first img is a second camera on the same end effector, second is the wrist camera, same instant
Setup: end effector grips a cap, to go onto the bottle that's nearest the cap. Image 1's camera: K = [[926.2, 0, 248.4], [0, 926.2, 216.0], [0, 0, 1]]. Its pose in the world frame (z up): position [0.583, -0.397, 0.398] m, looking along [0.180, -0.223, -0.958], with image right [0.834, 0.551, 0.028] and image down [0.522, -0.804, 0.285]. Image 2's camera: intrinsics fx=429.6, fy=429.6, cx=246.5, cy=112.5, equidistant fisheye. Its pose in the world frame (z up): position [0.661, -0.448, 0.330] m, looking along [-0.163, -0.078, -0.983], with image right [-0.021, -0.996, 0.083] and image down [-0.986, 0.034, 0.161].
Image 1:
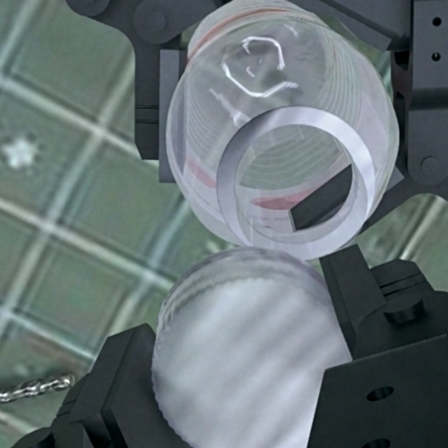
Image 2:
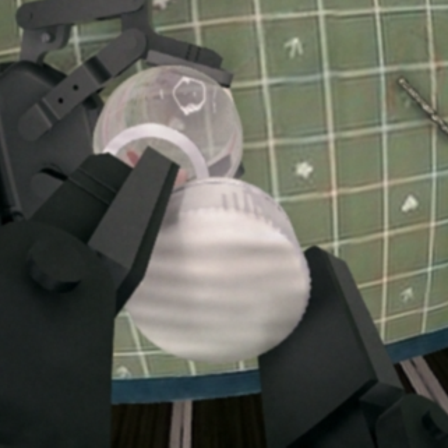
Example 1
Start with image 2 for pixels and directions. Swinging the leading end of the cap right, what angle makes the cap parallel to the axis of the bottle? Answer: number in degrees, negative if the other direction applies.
0

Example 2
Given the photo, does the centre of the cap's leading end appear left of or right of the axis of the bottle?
right

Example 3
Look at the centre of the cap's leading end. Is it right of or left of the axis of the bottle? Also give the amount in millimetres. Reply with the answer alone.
17 mm right
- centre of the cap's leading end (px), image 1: x=250, y=334
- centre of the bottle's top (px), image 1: x=296, y=185
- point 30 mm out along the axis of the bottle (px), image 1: x=309, y=228
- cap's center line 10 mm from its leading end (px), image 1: x=252, y=360
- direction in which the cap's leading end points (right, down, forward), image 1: [-0.03, -0.28, 0.96]
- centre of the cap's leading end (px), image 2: x=215, y=252
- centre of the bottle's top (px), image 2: x=152, y=180
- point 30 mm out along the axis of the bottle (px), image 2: x=135, y=221
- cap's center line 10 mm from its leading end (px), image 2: x=216, y=279
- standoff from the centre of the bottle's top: 44 mm
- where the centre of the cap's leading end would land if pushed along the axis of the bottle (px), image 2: x=213, y=182
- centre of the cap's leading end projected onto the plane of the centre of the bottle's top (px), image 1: x=244, y=250
